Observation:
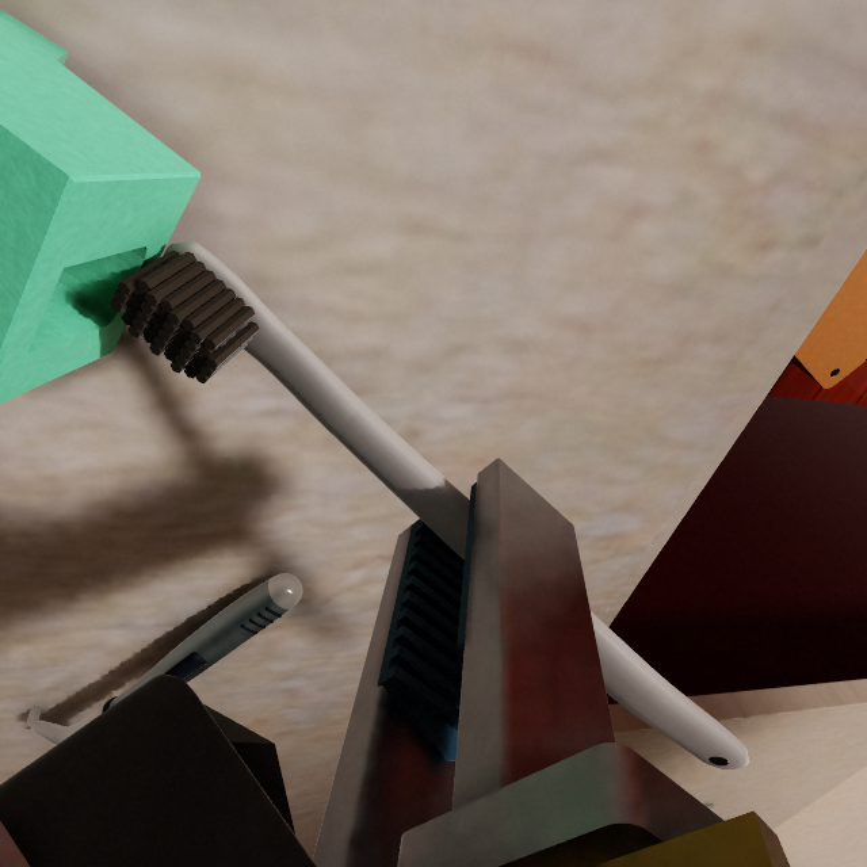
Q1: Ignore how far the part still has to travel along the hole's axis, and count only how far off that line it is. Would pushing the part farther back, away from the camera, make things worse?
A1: Yes

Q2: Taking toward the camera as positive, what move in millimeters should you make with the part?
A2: 4.3 mm

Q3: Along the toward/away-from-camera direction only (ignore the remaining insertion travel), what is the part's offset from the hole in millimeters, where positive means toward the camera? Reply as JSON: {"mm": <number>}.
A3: {"mm": -4.3}

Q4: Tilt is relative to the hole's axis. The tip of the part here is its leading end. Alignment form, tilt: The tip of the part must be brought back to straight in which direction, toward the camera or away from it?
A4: The tip must be brought back 6° away from the camera.

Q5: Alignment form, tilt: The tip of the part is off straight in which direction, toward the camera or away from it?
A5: The tip is off straight by 6° toward the camera.

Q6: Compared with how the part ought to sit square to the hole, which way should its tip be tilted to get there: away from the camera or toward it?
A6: Away from the camera

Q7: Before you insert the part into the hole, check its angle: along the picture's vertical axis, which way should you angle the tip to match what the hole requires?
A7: Down

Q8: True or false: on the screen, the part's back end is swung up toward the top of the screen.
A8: False

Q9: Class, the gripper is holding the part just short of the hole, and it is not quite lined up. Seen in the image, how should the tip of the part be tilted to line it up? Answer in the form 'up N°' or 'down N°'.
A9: down 5°

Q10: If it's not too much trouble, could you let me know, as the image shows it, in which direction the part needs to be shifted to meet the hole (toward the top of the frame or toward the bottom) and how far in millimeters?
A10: Toward the bottom of the frame, 9.0 mm

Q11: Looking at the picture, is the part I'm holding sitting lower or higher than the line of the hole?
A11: higher

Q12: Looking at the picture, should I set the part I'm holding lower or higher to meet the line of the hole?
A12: lower
